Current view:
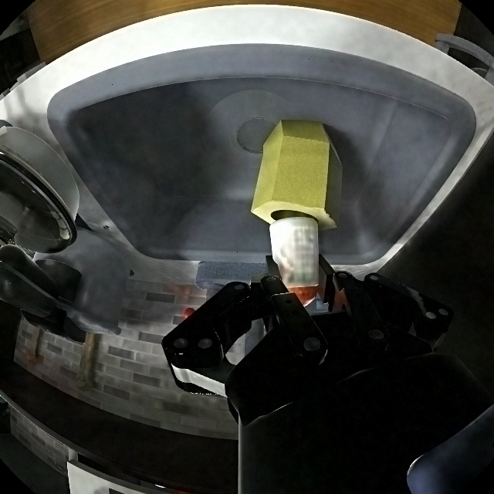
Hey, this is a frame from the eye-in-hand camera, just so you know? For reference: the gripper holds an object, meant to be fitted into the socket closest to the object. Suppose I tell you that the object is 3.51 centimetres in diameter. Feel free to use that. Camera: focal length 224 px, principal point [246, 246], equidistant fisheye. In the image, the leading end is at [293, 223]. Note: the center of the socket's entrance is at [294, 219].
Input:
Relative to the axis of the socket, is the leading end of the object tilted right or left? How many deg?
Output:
14° left
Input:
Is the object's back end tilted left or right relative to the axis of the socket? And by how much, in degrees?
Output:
14° right
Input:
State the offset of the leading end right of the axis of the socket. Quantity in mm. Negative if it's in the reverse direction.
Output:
-1
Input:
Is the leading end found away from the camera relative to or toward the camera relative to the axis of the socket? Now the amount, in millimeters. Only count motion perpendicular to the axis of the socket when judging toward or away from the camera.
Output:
Hard to tell from this view: somewhere between 9 mm toward and 1 mm away. I'd look again from closer, or from another side.
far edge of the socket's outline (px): [293, 226]
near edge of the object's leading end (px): [294, 216]
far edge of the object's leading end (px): [292, 228]
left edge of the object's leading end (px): [269, 224]
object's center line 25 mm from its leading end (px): [295, 257]
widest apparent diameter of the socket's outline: 49 px
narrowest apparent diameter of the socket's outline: 16 px
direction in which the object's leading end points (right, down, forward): [-0.03, -0.98, 0.17]
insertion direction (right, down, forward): [0.20, -0.97, 0.16]
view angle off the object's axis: 75°
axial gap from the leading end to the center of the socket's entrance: 4 mm
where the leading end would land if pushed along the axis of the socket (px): [294, 218]
